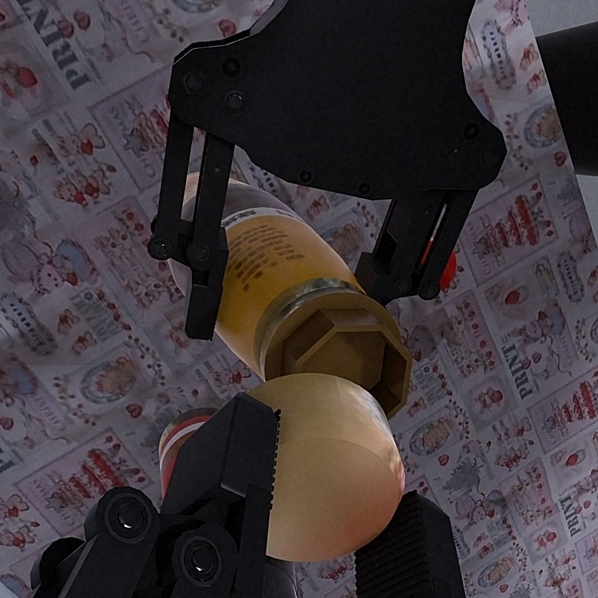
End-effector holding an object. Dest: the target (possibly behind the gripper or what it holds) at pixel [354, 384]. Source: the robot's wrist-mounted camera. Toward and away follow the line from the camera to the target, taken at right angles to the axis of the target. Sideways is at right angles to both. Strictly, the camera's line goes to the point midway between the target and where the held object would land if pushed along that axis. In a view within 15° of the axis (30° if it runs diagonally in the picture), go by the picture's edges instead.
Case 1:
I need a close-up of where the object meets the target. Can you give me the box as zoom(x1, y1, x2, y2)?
zoom(90, 238, 450, 598)
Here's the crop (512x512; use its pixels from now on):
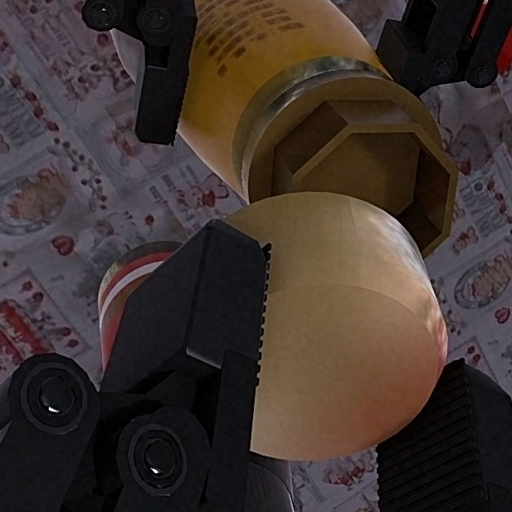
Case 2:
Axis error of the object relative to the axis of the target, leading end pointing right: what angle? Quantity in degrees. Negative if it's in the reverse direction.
13
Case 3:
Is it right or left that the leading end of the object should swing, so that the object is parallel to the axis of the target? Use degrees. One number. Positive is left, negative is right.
13
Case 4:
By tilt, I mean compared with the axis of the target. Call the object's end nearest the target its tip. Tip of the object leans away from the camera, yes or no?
No
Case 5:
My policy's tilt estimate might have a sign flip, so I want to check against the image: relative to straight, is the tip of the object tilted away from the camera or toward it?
The tip is tilted toward the camera.
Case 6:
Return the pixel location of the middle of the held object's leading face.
(304, 290)
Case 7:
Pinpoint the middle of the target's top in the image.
(375, 207)
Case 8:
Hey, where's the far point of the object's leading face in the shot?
(358, 364)
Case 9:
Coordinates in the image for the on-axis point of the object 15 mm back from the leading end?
(317, 374)
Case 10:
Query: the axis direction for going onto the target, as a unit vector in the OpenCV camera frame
[-0.24, -0.28, 0.93]
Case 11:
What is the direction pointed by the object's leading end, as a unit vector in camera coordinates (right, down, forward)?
[-0.09, -0.46, 0.88]
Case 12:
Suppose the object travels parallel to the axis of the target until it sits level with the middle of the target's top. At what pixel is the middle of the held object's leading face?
(289, 258)
